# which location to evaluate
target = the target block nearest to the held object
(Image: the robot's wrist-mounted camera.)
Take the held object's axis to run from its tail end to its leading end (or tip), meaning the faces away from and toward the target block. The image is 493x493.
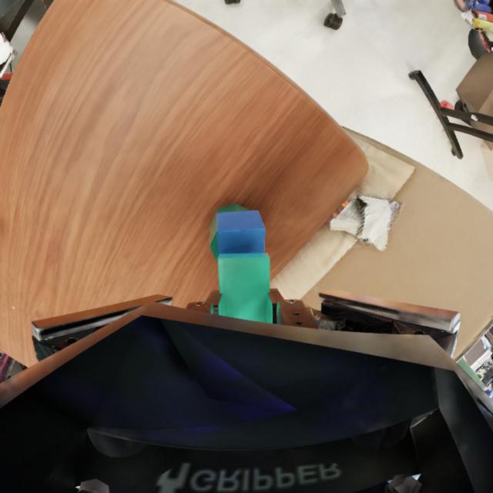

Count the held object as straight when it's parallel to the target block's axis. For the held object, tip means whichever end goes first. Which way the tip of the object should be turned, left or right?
It should be turned to the left.

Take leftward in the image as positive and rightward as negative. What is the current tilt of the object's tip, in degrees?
-3°

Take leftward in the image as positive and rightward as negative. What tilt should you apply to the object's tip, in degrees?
3°

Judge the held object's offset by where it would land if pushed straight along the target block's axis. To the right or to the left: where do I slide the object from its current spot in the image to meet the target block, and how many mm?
To the right, 1.8 mm

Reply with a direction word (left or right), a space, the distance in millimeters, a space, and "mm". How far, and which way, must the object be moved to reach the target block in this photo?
right 1.8 mm

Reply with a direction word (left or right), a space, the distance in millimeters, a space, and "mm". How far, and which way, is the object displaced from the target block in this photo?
left 1.8 mm

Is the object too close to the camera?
No.

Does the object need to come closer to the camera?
Yes.

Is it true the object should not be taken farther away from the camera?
Yes

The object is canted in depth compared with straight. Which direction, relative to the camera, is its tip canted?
Away from the camera

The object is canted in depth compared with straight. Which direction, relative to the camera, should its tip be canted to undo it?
Toward the camera

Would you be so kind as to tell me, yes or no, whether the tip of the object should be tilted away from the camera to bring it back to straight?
No
